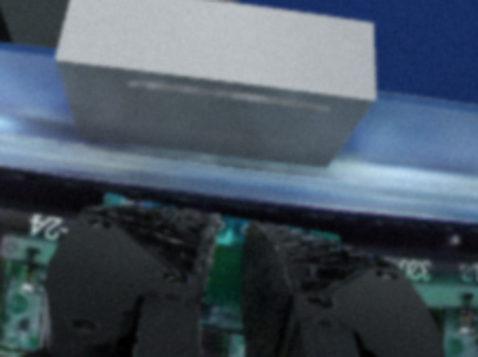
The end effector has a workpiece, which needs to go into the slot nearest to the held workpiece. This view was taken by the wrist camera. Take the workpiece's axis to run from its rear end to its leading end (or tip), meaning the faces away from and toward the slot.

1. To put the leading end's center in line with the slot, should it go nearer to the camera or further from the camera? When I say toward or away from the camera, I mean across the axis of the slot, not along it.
Further

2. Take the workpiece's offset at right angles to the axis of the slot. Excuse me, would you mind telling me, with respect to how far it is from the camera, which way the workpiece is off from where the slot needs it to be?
Too near the camera

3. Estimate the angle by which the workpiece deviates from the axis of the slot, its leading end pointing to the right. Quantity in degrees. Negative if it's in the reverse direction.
3.8

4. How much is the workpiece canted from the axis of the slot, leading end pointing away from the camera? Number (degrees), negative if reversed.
0.9

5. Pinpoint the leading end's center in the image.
(223, 215)

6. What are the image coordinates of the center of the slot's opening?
(230, 94)

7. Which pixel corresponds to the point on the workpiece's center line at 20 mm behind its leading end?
(211, 285)

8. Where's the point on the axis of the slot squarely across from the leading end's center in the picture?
(216, 228)

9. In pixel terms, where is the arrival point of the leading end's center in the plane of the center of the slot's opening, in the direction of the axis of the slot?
(237, 73)

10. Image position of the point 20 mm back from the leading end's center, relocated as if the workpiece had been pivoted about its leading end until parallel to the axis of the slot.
(216, 286)
